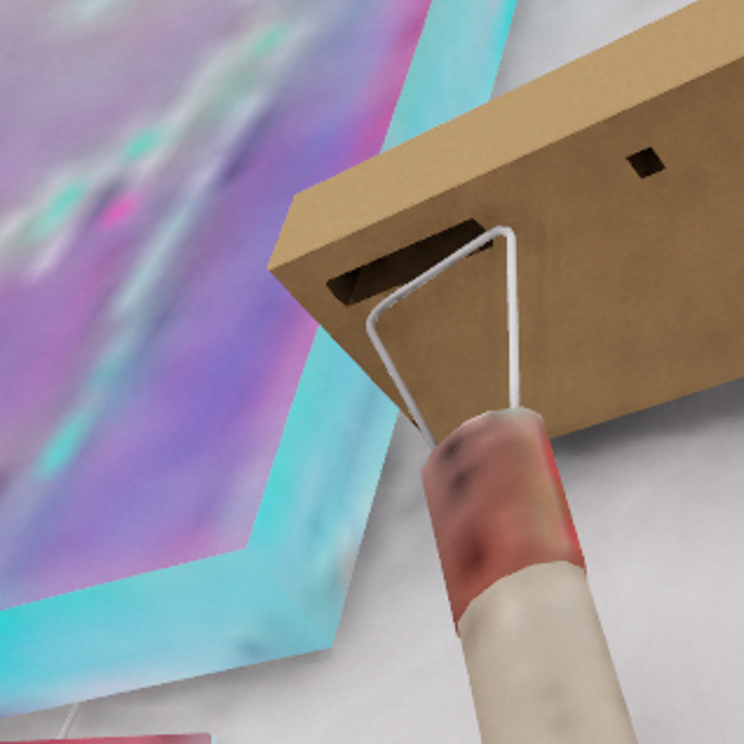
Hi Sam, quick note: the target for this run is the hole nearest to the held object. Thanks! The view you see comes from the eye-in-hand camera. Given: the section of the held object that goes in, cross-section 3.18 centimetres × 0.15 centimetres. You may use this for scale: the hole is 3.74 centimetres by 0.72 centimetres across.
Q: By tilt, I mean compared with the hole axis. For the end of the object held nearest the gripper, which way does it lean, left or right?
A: right
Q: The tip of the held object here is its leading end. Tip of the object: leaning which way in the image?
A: Left
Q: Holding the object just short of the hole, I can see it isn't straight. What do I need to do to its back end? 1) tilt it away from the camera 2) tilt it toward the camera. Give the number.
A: 1
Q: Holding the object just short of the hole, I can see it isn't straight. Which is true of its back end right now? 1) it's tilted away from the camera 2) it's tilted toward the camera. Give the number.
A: 2
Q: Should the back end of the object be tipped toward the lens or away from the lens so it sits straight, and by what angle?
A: Away from the lens, 17.3°
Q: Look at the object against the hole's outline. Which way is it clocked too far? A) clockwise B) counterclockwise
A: A
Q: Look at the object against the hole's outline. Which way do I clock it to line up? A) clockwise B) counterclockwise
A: B
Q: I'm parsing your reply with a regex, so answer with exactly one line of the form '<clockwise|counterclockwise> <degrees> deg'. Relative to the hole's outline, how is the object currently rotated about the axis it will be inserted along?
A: clockwise 4.2 deg
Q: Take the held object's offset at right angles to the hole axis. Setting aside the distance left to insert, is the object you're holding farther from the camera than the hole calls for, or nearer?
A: Nearer
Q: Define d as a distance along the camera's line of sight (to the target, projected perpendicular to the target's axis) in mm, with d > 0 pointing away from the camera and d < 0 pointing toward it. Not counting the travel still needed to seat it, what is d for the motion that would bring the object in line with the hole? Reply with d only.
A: 8.3
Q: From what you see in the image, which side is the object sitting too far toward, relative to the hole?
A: The right
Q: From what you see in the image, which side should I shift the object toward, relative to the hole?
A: The left
